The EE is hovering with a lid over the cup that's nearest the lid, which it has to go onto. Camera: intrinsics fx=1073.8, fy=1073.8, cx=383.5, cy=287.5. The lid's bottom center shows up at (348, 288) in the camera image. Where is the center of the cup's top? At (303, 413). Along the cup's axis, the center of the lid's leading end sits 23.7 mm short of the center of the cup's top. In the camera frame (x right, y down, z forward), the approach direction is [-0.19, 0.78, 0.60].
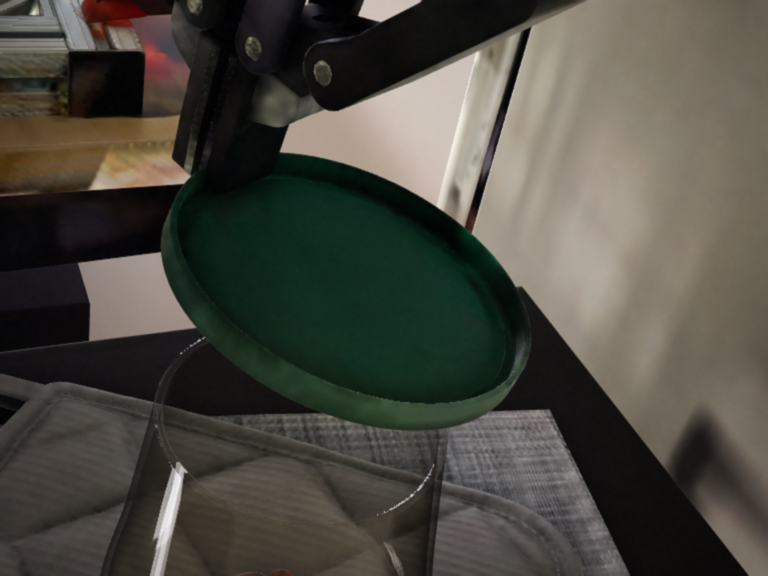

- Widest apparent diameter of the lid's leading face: 383 px
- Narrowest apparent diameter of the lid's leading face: 218 px
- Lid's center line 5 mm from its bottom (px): (356, 272)
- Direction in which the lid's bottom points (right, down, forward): [-0.40, 0.74, 0.54]
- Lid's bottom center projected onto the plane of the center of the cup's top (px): (332, 361)

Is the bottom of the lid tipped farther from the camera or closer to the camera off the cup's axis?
Closer

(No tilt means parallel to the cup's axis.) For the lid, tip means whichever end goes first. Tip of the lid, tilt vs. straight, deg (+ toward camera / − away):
2°

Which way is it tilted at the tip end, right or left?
left

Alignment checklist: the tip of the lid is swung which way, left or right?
left

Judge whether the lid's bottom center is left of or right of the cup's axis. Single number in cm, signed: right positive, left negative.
+0.44

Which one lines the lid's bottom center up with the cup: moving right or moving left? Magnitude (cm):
0.44 cm left

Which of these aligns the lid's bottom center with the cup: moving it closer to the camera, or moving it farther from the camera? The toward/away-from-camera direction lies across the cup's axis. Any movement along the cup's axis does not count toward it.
Closer
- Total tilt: 13°
